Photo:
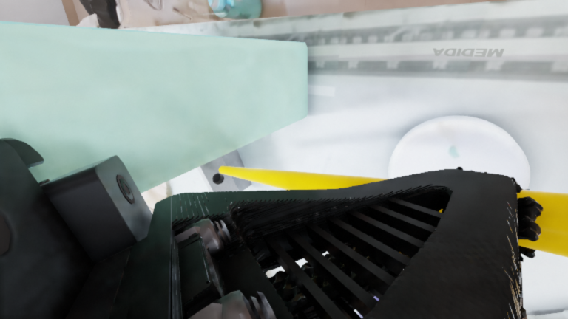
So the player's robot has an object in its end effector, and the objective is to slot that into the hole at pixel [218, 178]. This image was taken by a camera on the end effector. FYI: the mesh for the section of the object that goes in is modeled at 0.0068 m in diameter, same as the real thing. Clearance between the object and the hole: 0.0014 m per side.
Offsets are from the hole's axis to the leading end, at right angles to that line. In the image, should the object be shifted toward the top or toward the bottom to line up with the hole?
Toward the bottom

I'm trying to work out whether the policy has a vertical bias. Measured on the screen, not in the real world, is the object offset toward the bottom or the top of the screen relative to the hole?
Top

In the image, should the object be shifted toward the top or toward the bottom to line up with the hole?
Toward the bottom

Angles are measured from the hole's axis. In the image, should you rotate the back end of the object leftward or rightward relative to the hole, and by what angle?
Leftward, 11.5°
